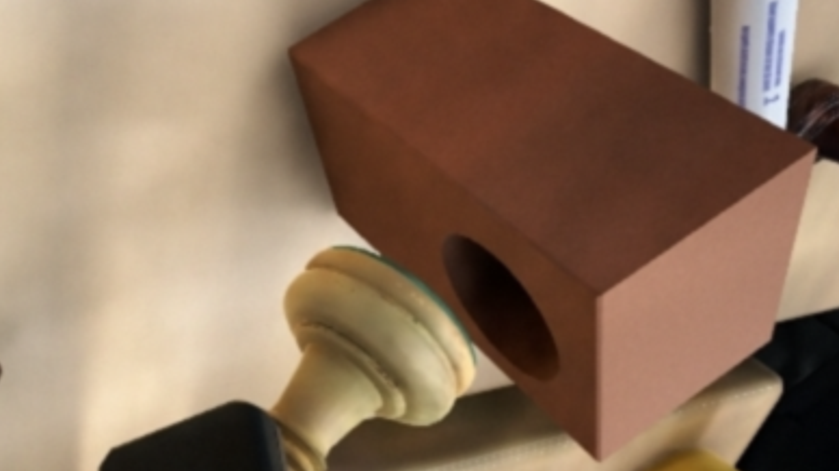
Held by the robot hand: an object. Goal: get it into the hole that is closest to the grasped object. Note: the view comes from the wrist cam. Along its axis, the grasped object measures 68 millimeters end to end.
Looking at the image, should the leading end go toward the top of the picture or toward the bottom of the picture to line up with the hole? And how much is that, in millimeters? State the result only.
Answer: 8.0 mm down
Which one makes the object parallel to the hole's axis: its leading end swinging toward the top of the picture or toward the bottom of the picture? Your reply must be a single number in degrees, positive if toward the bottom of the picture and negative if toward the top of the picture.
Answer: 15
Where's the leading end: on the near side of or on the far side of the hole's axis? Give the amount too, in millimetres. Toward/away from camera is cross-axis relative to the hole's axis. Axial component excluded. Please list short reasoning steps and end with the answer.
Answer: Leading end at (395, 313), hole at (497, 307)
Gap along the axis ≈ 19.9 mm
Pushed straight in, it lands at (505, 240)
Its miss has a component of 44.7 px to the near side
Scale that way ≈ 2.36 px/mm
Offset = 44.7 / 2.36 = 18.9 mm
=> 18.9 mm to the near side
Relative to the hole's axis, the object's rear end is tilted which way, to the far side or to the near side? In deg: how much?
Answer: 9° to the near side
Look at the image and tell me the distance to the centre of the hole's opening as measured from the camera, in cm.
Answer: 15.6 cm
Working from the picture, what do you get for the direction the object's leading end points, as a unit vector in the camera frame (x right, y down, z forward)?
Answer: [0.64, -0.70, 0.31]
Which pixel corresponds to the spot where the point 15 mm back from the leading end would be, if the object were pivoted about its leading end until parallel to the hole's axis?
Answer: (310, 369)
